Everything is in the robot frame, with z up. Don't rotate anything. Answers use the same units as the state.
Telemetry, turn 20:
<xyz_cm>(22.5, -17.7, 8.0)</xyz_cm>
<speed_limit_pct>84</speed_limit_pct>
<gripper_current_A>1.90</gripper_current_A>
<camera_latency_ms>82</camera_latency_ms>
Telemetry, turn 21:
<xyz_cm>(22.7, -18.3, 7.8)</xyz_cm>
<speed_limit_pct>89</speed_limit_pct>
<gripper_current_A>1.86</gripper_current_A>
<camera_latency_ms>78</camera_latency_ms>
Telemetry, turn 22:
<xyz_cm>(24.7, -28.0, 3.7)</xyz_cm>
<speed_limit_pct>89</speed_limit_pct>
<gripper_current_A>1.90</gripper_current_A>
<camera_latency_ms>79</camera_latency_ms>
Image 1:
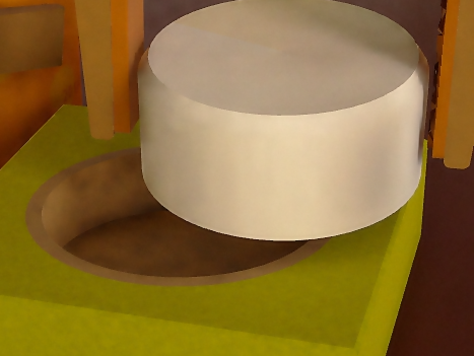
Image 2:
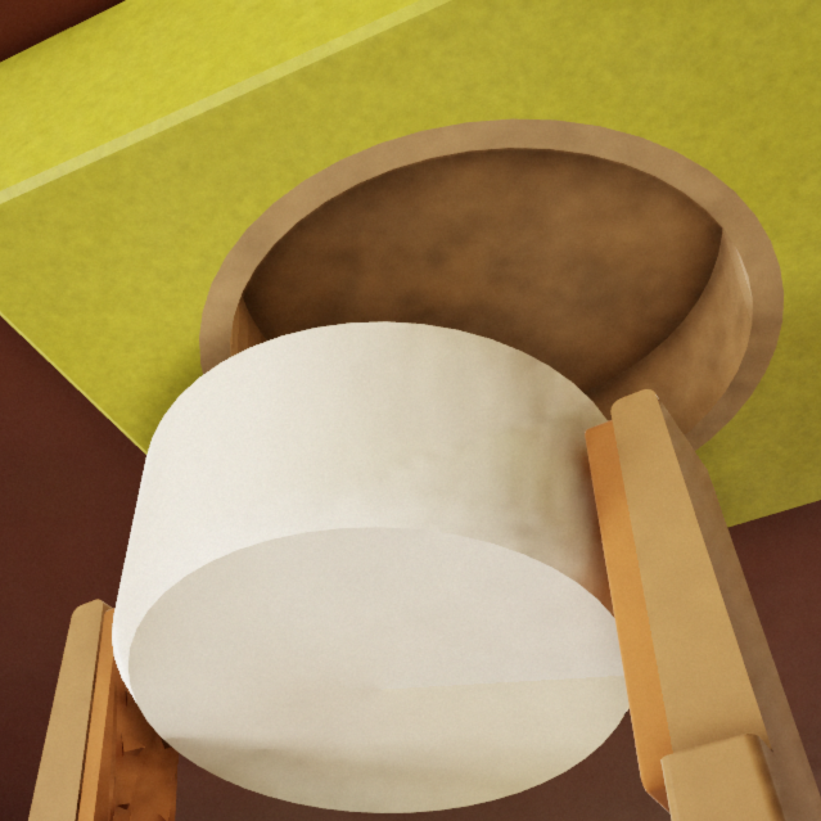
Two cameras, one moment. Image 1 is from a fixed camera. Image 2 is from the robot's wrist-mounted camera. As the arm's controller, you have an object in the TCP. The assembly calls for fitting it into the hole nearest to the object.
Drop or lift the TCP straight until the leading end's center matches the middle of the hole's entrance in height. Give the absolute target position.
(24.7, -28.0, 3.0)
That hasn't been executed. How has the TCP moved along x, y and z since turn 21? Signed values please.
(2.0, -9.7, -4.1)
